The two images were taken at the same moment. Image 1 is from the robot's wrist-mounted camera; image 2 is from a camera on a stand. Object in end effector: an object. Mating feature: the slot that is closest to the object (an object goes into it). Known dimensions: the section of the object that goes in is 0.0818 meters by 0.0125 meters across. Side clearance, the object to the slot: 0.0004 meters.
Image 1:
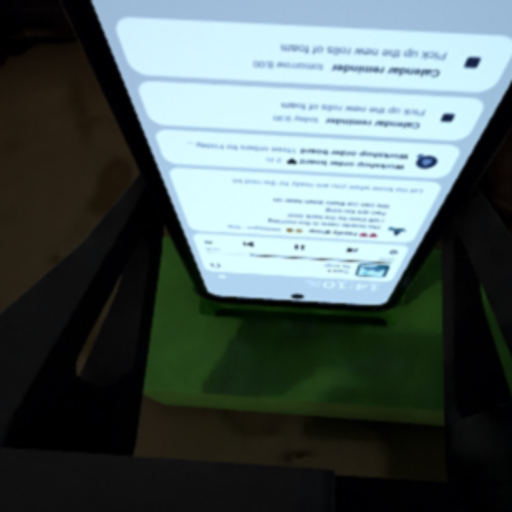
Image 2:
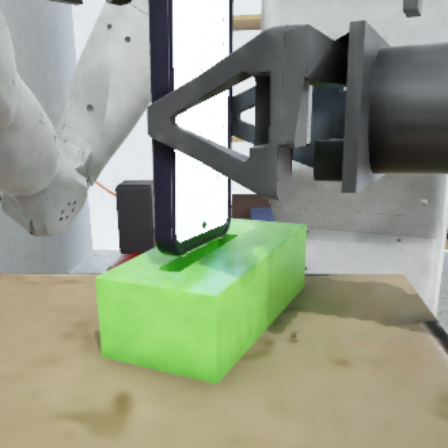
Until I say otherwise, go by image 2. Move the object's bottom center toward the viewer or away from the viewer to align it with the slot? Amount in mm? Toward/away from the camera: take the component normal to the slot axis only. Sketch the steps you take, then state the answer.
Image 2: bottom at (196, 246), slot at (201, 250)
Image 1: bottom at (297, 296), slot at (297, 305)
Let g be the gap along the axis, d the offset away from image 2's camera, and s the offset to the right in image 2
s ≈ -2.8 mm
In image 2 it looks 2.8 mm out along the axis: 0.96 g + 0.28 d = 2.8
In image 1 it looks 0.5 mm across the axis (right is positive): 0.96 d + 0.28 s = 0.5
Solving: g = 2.5 mm, d = 1.3 mm
Answer: toward, 1.3 mm

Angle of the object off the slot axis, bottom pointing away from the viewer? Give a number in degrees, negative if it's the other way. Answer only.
-3

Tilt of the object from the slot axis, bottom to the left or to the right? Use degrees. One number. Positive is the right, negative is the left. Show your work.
Bottom at (196, 246)
50 mm back along its center line: (196, 159)
If it were straight, that would be at (194, 159)
The difference has a component of 1.4 px to the right
At about 1.78 px/mm, that's 1.4 / 1.78 = 0.8 mm
Its top leans asin(0.8 / 50) = 1° that way, so its bottom points to the left
Answer: -1

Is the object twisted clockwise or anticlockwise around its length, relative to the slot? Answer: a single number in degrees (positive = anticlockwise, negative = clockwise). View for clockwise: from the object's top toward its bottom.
1

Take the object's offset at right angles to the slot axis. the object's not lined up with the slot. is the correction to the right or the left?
to the right

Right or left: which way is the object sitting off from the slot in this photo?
left

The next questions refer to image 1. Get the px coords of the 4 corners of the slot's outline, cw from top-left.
(202, 285), (396, 296), (397, 327), (197, 315)

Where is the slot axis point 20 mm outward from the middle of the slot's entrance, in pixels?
(295, 288)

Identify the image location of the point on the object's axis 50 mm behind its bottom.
(300, 240)

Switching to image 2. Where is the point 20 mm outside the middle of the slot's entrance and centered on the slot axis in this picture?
(201, 217)

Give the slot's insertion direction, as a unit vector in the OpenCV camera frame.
[0.03, 0.95, 0.31]

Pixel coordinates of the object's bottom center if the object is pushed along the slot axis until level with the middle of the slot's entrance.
(196, 250)

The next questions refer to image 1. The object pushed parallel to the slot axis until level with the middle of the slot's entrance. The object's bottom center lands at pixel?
(297, 298)

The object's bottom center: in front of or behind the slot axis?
behind

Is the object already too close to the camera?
No
